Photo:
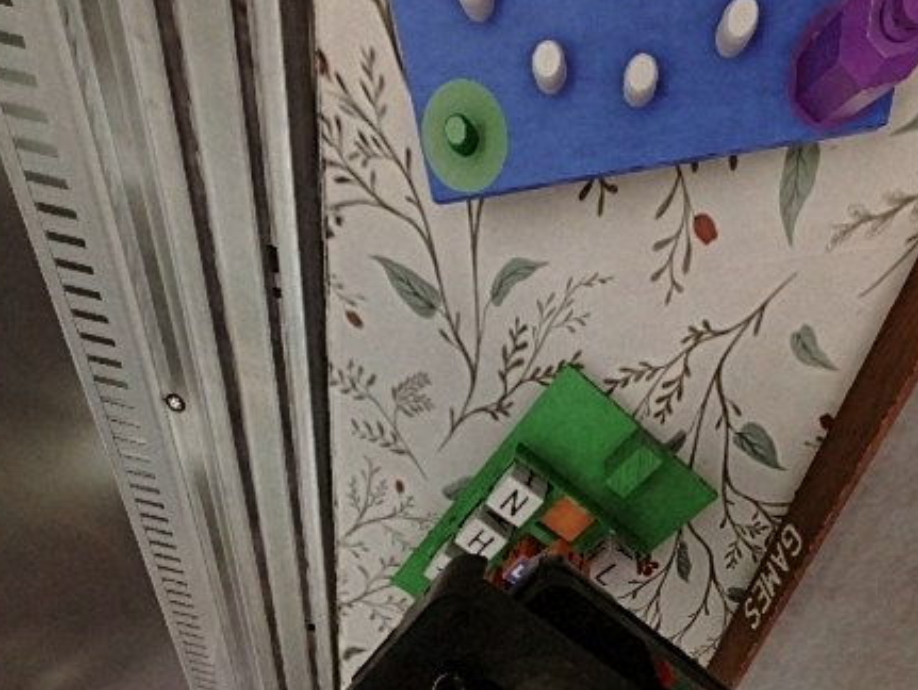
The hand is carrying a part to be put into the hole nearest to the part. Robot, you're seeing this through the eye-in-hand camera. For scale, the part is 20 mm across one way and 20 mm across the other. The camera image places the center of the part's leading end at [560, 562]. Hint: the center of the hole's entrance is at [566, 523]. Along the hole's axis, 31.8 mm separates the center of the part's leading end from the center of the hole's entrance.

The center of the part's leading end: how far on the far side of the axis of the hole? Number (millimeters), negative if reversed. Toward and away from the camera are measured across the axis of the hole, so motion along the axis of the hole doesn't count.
+0.2

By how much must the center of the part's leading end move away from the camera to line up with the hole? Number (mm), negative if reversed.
-0.2

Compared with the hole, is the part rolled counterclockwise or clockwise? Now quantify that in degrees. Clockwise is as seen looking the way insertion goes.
7° clockwise

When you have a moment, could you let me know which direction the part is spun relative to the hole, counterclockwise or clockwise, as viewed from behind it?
Clockwise

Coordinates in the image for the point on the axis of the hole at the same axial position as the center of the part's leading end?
[560, 562]

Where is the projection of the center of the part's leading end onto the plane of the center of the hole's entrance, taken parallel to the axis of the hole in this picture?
[566, 524]
